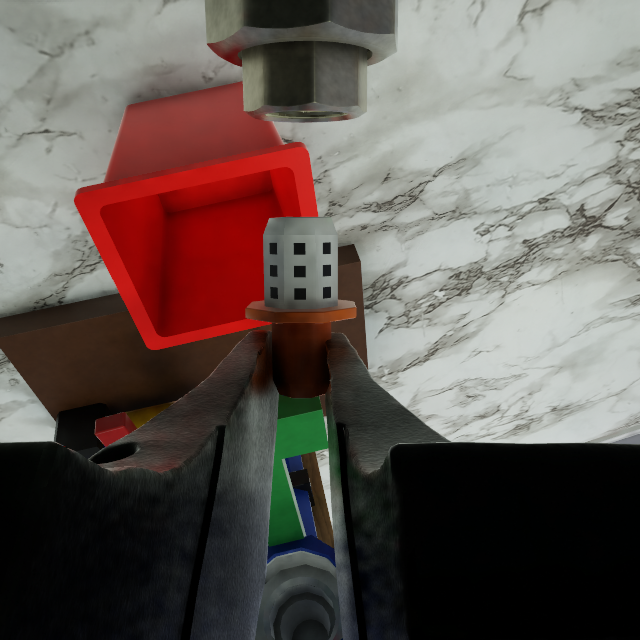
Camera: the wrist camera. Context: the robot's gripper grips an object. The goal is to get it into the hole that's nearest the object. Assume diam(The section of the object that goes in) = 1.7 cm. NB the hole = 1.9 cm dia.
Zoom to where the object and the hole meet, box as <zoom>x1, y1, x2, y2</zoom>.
<zoom>90, 30, 480, 420</zoom>
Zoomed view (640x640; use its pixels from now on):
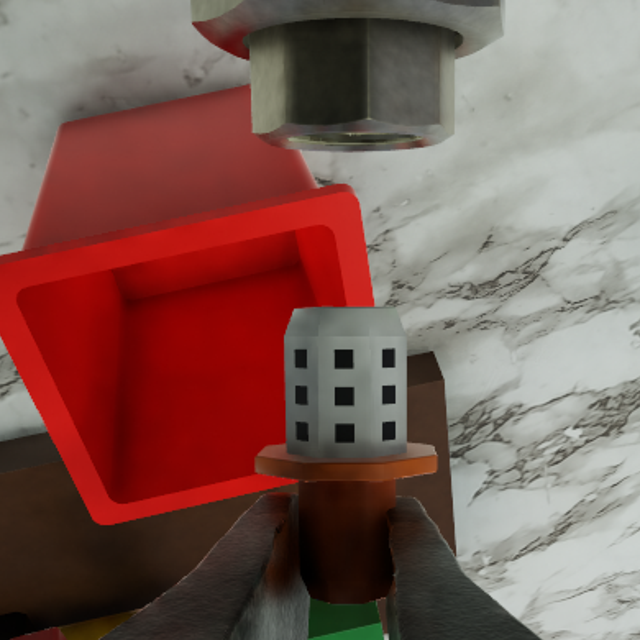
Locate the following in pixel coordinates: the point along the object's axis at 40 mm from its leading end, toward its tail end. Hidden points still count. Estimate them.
(348, 581)
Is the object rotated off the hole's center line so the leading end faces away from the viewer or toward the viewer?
Away
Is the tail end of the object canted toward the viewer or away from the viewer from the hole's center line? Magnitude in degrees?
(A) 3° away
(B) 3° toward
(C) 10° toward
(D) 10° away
B
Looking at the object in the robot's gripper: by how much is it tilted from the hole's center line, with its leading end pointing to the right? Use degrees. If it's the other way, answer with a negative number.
0
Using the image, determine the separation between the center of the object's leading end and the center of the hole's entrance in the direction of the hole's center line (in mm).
22.3 mm
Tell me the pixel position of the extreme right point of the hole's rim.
(424, 141)
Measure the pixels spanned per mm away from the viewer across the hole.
0.9
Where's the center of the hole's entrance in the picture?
(354, 141)
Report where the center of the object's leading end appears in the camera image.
(345, 307)
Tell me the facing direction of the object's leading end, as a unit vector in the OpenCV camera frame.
[-0.01, -0.99, -0.15]
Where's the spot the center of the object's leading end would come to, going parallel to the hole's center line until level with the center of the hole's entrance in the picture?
(342, 142)
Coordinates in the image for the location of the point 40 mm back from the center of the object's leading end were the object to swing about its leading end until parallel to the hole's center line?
(350, 576)
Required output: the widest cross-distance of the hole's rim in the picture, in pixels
139 px
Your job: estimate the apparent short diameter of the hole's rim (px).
17 px
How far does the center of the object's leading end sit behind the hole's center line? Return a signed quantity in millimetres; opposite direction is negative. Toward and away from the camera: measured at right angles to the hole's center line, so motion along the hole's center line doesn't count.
-0.1
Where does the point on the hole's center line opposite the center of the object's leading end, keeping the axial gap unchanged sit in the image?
(357, 307)
